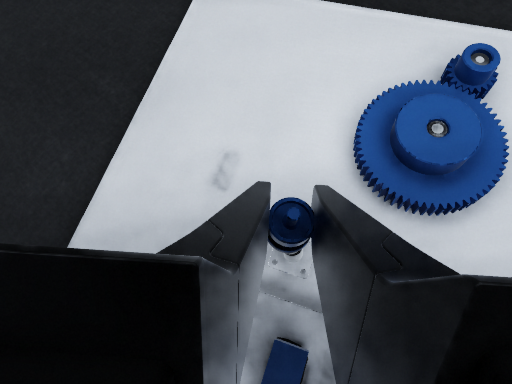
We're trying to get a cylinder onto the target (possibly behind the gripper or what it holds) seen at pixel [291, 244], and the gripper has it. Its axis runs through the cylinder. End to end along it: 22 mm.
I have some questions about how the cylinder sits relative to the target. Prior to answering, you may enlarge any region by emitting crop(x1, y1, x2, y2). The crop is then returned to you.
crop(230, 180, 330, 280)
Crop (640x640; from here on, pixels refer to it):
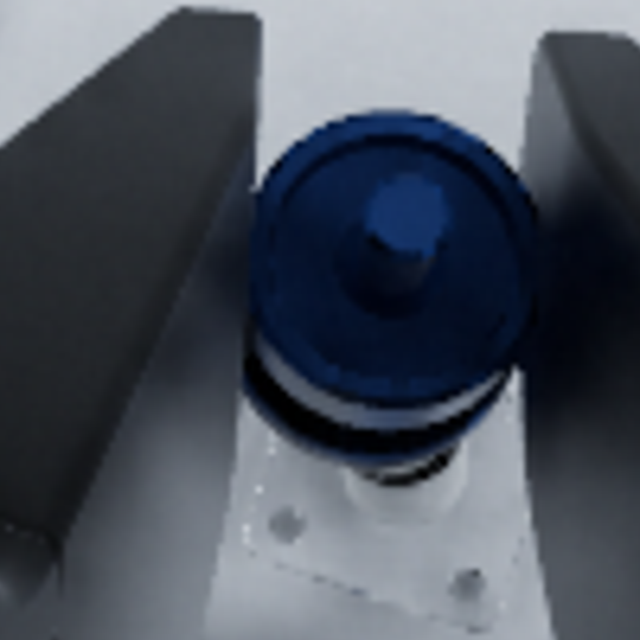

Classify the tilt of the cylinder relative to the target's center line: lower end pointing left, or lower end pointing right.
Left

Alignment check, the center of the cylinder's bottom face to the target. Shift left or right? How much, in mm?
0 mm

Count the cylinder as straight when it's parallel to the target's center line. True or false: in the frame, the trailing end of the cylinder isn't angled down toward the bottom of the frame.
False

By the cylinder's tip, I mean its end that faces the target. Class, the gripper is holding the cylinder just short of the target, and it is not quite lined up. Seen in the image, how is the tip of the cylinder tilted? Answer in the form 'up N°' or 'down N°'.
up 3°

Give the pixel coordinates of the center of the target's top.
[396, 415]

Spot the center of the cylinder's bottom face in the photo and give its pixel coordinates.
[369, 323]

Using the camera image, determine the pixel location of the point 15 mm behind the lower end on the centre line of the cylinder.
[394, 254]

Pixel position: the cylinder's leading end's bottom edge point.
[373, 471]

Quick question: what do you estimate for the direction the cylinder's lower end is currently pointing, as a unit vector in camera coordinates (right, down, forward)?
[0.01, 0.29, 0.96]

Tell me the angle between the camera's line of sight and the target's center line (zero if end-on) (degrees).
13°

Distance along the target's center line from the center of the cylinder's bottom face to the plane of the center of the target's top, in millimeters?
Unclear when looking along the axis: roughly 23 to 38 mm. A look from the side would settle it.

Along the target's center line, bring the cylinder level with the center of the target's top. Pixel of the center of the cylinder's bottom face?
[391, 446]

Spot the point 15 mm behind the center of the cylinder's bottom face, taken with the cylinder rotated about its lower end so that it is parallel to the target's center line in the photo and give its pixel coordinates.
[354, 235]

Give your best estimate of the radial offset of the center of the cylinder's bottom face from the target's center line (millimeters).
2 mm
